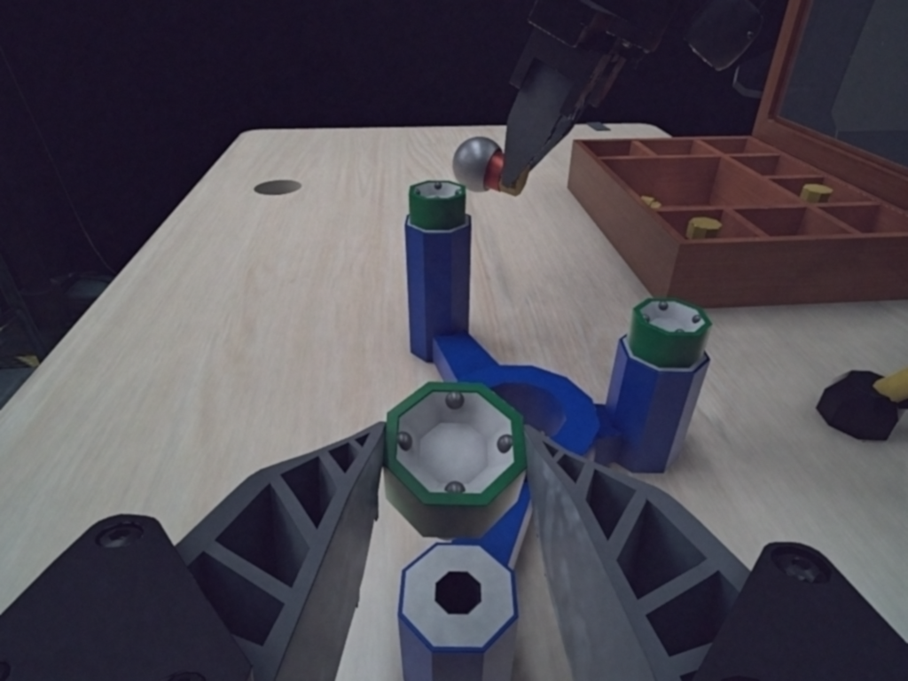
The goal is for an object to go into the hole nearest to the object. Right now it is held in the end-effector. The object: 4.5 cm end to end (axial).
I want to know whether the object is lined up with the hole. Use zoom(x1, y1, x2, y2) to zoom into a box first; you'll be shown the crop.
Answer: zoom(310, 350, 620, 660)
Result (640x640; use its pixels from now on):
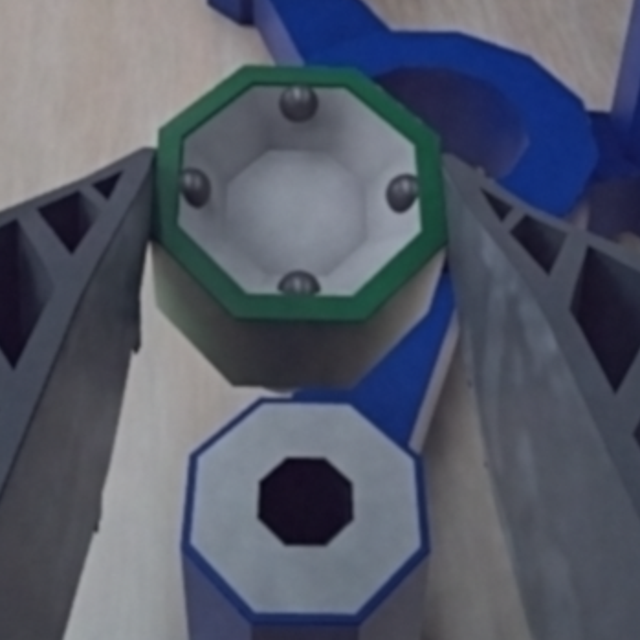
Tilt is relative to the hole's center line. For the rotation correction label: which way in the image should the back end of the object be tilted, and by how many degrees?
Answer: Left, 3°
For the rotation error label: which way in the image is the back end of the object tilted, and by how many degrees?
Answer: Right, 3°
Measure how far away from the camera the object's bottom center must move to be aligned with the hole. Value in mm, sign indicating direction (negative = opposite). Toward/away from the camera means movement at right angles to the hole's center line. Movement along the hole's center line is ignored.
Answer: 0
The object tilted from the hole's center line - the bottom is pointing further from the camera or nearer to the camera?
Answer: Further
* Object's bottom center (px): (282, 358)
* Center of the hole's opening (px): (305, 500)
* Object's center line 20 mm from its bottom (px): (288, 290)
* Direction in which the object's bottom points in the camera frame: [-0.05, 0.65, 0.76]
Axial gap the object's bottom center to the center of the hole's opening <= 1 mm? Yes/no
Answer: No
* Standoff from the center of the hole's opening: 33 mm
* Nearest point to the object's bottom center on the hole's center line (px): (307, 356)
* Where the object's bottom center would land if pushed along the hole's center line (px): (282, 502)
